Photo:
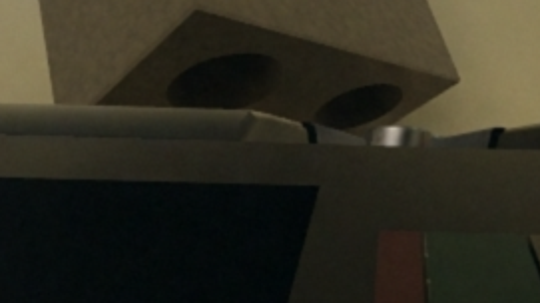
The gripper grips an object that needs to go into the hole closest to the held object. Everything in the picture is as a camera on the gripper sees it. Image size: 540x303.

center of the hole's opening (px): [358, 108]
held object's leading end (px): [397, 130]
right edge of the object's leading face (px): [433, 131]
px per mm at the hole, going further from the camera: 2.1
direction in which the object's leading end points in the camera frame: [0.02, -0.99, 0.16]
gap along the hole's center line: 7 mm
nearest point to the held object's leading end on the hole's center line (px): [370, 143]
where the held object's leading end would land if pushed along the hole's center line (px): [384, 95]
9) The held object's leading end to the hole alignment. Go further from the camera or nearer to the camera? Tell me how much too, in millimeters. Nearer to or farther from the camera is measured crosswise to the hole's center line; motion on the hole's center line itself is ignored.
further, 1 mm
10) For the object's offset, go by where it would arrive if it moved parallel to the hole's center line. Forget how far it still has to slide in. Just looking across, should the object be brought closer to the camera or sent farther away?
farther away
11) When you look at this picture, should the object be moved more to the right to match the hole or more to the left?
left
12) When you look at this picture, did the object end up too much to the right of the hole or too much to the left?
right
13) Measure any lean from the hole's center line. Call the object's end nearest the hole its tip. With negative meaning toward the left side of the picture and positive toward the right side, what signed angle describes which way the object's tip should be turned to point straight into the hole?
-21°
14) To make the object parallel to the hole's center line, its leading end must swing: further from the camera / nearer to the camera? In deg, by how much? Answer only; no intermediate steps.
further, 12°
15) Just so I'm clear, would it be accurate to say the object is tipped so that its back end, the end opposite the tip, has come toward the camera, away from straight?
No
